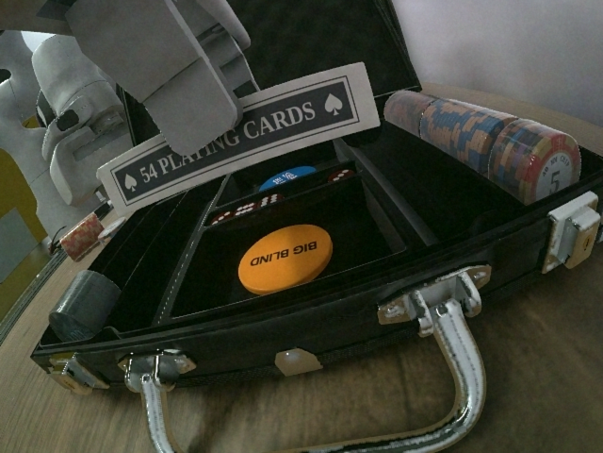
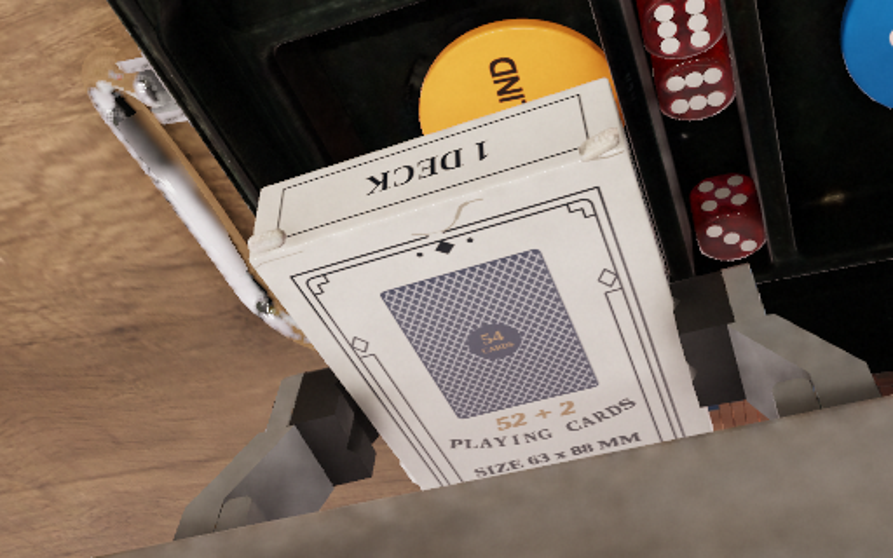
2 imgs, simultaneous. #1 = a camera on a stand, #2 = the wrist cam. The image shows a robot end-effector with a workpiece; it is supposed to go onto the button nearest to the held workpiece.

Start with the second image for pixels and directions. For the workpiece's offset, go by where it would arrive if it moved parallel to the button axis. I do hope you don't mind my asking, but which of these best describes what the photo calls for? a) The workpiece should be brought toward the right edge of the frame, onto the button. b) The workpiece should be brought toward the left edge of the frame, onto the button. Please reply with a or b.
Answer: a
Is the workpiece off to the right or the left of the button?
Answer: It's off to the left.
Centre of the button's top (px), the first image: [282, 253]
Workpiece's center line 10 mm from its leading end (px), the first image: [239, 129]
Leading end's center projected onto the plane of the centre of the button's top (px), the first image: [293, 254]
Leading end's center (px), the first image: [247, 153]
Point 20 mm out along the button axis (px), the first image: [266, 219]
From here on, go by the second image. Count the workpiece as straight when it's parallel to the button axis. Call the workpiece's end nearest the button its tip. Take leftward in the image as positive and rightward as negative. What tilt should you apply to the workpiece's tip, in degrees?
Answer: -6°
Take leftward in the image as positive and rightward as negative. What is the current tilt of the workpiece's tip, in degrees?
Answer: 6°
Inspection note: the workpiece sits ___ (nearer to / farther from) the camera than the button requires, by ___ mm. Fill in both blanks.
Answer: Farther from, 6.4 mm
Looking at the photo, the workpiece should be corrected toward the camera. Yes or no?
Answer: Yes
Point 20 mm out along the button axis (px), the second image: [519, 173]
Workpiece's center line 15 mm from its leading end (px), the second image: [512, 355]
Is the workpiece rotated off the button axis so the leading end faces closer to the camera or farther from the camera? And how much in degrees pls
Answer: 0°
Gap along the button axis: 52.1 mm
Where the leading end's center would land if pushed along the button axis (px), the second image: [514, 140]
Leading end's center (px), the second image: [506, 298]
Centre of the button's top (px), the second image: [521, 119]
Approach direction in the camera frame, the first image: [0.33, 0.80, 0.49]
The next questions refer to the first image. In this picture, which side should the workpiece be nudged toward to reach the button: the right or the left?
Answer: It should be nudged toward the left.
